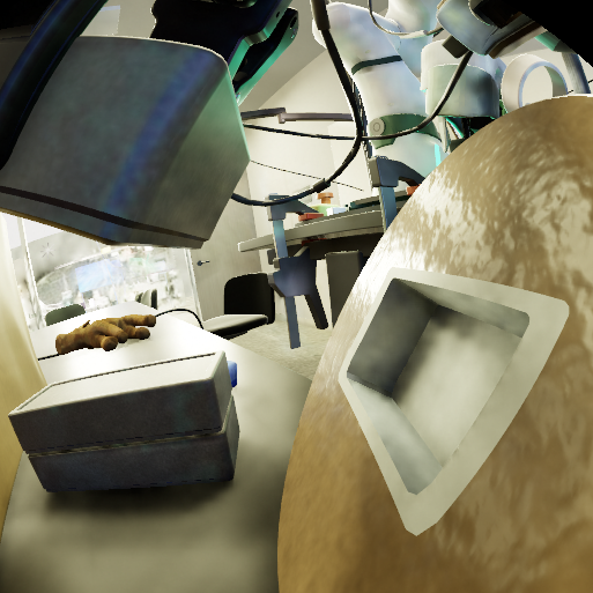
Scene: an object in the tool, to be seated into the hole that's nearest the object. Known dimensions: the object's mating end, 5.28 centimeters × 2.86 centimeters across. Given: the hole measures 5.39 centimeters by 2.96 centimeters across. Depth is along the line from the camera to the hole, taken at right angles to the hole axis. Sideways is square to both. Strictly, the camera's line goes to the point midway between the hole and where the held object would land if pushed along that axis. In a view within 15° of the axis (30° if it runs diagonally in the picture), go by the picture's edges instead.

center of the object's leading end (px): (212, 183)
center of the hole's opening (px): (405, 354)
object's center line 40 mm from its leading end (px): (48, 141)
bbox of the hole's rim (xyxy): [344, 277, 534, 505]
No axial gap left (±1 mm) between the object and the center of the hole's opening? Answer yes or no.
no
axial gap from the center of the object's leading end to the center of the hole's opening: 46 mm
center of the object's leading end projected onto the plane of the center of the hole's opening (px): (431, 284)
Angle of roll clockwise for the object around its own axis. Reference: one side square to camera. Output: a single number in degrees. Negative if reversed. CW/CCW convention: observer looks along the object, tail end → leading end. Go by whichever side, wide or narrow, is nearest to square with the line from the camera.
-8
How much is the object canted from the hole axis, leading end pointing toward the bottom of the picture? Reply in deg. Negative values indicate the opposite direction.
4
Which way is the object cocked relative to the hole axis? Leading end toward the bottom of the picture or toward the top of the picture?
down
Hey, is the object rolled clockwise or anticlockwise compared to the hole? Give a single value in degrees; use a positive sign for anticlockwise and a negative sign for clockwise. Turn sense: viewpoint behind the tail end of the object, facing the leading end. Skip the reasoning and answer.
0
